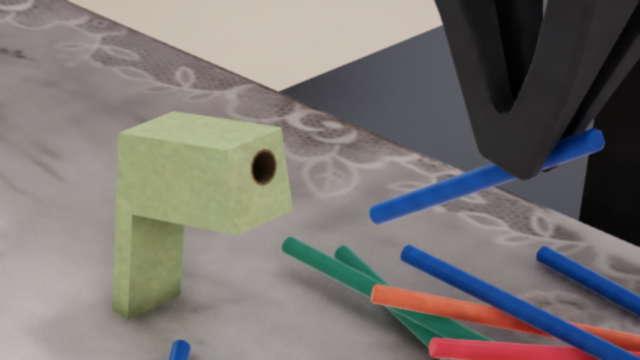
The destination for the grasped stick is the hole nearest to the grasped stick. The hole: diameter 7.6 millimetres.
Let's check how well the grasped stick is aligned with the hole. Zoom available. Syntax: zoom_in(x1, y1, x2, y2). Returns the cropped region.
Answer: zoom_in(190, 30, 520, 360)
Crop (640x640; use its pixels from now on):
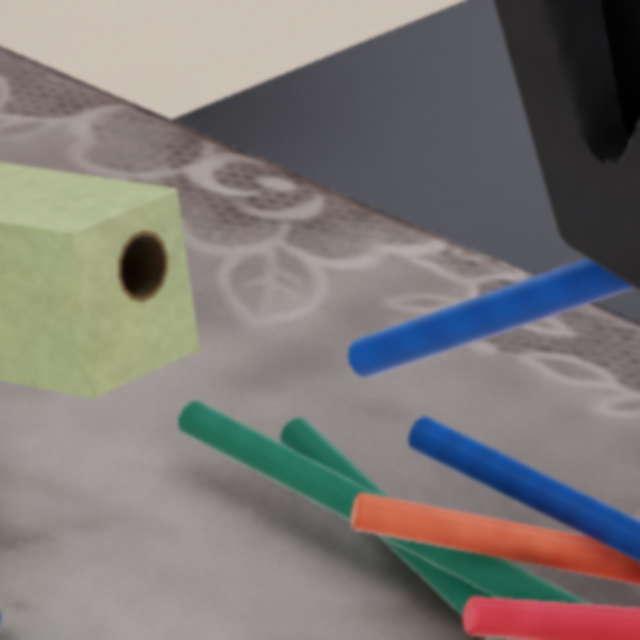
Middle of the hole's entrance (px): (143, 266)
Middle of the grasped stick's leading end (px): (362, 358)
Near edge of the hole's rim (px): (121, 262)
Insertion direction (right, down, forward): [-0.72, -0.12, 0.68]
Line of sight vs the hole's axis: 45 degrees
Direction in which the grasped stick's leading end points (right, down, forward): [-0.57, 0.22, 0.79]
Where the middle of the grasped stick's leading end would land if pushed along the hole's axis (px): (173, 324)
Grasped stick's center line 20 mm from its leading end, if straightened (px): (491, 381)
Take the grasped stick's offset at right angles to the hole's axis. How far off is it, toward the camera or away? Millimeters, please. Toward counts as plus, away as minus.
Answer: -7.0 mm
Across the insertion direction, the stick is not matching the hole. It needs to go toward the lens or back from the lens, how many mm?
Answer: Toward the lens, 7.0 mm.
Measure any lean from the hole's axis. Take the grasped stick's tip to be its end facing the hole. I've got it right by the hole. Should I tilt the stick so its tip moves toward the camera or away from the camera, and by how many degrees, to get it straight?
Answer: Tip toward the camera, 13°
